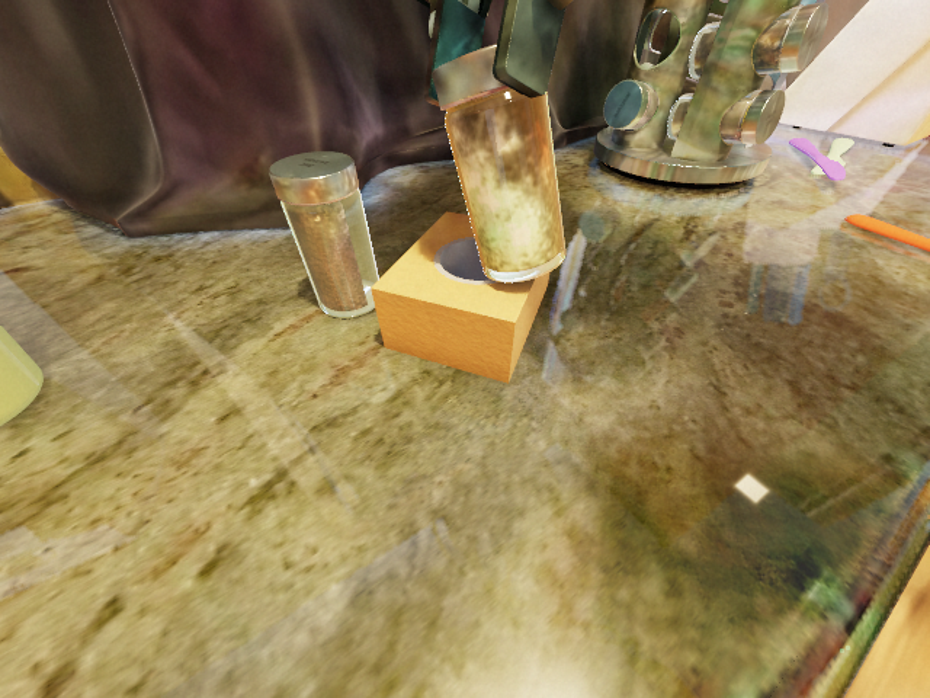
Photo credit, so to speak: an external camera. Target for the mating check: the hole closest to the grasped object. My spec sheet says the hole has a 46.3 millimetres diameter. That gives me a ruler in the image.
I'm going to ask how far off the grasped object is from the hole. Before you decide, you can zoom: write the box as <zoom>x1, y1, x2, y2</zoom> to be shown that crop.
<zoom>320, 0, 720, 400</zoom>
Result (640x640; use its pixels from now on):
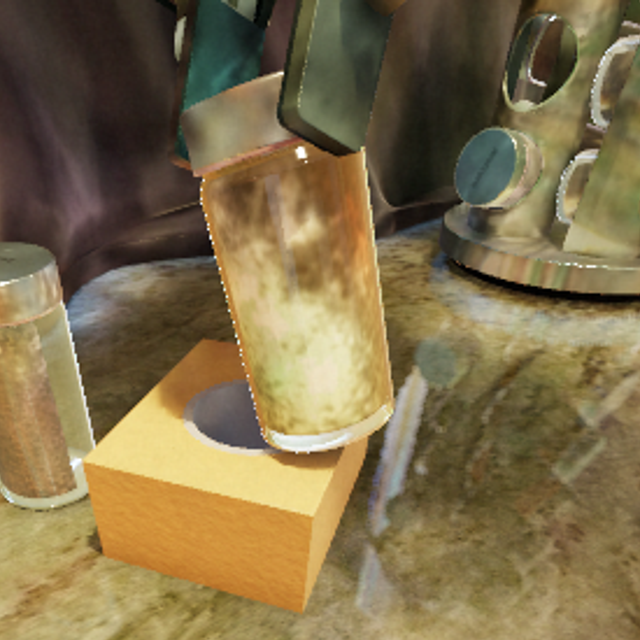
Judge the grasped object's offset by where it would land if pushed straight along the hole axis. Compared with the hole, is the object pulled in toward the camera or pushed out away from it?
Pulled in
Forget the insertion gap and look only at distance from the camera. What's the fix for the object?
Move it away from the camera.
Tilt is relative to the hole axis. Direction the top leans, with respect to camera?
Away from the camera.
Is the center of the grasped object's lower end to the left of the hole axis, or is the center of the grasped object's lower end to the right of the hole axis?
Right
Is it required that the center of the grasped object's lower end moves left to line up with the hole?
Yes
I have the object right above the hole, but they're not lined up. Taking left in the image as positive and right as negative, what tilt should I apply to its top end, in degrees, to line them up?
-16°
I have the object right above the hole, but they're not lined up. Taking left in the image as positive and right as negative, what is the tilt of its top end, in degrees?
16°
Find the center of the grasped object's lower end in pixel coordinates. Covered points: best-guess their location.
(327, 424)
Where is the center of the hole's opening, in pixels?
(255, 413)
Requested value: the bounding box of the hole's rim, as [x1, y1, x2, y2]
[192, 383, 318, 449]
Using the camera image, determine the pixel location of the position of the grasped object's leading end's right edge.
(392, 410)
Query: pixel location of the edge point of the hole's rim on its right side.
(318, 416)
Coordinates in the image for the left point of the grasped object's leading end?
(265, 437)
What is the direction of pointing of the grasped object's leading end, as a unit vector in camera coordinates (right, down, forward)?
[0.27, 0.80, 0.54]
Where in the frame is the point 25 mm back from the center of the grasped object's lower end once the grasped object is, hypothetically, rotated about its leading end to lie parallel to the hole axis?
(336, 352)
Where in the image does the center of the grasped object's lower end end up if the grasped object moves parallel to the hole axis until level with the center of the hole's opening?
(325, 440)
